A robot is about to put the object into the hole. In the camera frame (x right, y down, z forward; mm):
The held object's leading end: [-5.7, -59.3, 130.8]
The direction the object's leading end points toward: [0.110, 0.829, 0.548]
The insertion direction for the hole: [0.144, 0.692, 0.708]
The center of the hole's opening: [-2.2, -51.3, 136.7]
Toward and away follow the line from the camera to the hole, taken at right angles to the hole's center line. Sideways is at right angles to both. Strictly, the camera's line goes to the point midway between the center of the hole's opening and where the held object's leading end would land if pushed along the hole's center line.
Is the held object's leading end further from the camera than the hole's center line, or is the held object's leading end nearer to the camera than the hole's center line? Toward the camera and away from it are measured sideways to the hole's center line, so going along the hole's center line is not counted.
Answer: further
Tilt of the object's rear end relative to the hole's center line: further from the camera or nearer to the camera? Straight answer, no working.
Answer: further
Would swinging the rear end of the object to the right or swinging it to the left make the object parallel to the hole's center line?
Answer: left
